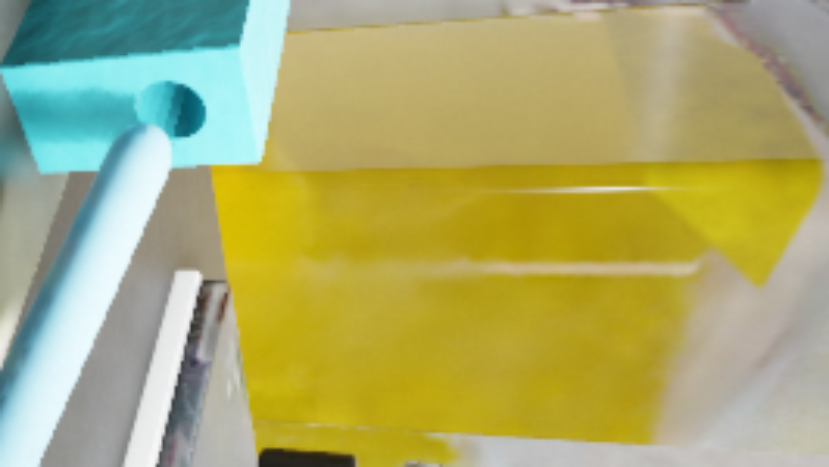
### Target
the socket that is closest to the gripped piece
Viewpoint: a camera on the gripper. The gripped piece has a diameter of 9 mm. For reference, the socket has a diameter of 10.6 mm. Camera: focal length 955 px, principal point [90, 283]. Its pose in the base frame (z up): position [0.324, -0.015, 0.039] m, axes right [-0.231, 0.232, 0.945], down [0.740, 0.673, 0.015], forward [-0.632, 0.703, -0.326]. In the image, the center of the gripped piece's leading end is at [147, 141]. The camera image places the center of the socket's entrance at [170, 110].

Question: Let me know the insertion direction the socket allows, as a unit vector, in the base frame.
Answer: [-1.00, 0.00, 0.00]
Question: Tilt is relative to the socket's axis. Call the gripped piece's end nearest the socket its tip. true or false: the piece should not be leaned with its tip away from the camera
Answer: false
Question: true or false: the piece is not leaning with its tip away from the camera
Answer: true
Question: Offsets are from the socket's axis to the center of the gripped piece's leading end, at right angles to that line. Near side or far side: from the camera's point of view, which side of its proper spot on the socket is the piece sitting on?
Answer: Far side
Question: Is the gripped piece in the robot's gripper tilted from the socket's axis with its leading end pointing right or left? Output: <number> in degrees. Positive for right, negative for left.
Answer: 6.1
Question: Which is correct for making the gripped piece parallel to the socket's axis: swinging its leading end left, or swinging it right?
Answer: Left
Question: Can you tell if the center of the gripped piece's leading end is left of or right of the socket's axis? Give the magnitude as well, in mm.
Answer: Left, 2.0 mm
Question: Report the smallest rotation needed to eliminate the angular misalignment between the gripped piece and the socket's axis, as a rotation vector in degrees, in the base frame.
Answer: [0, -7, 0]
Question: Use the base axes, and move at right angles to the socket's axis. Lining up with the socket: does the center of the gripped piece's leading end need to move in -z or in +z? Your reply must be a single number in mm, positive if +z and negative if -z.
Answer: 2.3
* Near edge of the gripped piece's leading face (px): [152, 122]
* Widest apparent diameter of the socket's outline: 72 px
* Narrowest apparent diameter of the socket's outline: 56 px
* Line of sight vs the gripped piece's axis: 45.2°
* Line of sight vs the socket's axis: 39.6°
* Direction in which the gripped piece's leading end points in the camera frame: [0.34, -0.74, 0.58]
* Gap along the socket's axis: 6.6 mm
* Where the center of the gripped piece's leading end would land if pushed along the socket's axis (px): [156, 112]
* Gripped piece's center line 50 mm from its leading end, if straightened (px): [60, 432]
